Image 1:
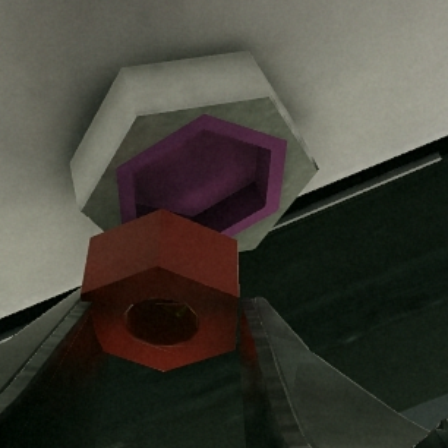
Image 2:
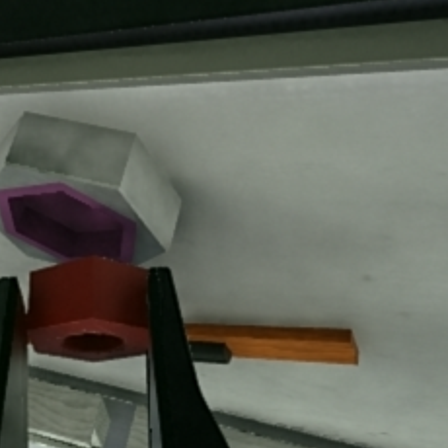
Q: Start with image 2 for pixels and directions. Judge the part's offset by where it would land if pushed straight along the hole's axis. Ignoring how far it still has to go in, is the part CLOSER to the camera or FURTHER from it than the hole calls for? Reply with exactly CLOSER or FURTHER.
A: CLOSER

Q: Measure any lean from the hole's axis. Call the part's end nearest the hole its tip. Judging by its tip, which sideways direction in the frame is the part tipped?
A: Left

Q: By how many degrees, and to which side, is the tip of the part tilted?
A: 15° to the left

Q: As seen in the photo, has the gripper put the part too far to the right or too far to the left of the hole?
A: It has put it too far to the right.

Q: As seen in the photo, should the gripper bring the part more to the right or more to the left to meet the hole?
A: It should bring it more to the left.
